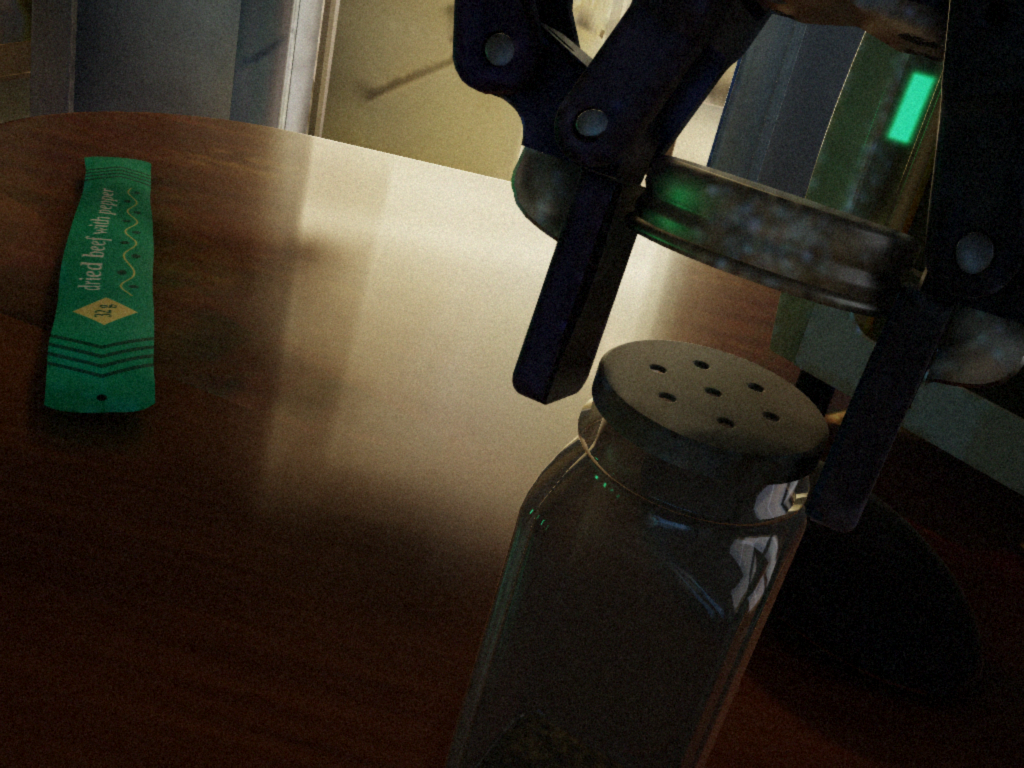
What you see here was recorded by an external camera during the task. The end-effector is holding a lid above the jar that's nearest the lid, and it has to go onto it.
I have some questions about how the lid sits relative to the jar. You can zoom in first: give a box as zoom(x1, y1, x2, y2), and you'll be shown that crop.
zoom(520, 150, 980, 610)
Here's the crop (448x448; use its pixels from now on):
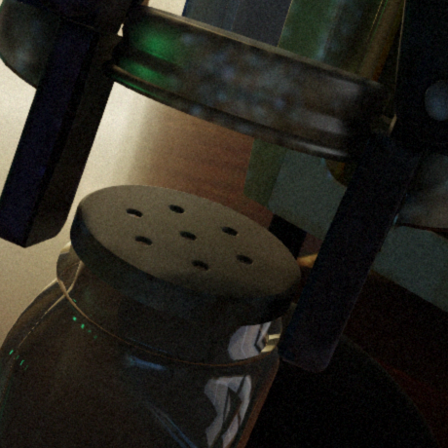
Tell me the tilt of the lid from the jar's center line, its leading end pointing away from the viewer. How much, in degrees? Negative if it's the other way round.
-11
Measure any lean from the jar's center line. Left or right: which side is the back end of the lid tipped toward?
Right
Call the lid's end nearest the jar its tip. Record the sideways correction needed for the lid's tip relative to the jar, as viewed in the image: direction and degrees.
Right, 3°
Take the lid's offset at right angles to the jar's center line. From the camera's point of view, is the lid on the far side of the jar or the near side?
The near side
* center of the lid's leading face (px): (228, 113)
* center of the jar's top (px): (189, 235)
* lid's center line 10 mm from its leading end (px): (251, 55)
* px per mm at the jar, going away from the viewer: 2.2
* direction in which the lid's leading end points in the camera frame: [-0.30, 0.92, 0.26]
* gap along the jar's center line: 23.7 mm
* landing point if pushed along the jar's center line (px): (187, 240)
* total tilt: 11°
